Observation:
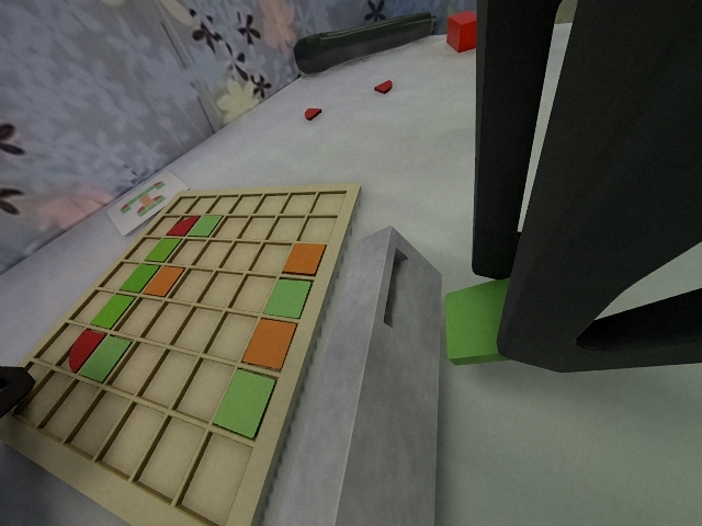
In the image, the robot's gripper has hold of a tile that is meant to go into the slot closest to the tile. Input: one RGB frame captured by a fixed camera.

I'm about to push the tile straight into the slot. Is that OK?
Not yet. Tilt the tile's tail end 7° toward the bottom of the picture and 6° nearer to the camera, pivoting on its leading end. Roll it 12° anticlockwise, as seen from its tail end. Move the tile 15.1 mm toward the top of the picture and 7.4 mm nearer to the camera. Then push it straight in.
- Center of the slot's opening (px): [397, 286]
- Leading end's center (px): [448, 326]
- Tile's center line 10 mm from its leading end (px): [481, 319]
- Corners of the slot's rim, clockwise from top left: [395, 246], [409, 258], [399, 332], [383, 322]
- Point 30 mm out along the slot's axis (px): [492, 265]
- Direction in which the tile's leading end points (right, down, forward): [-0.73, 0.36, 0.59]
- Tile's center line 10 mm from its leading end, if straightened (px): [481, 323]
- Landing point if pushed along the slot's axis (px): [417, 328]
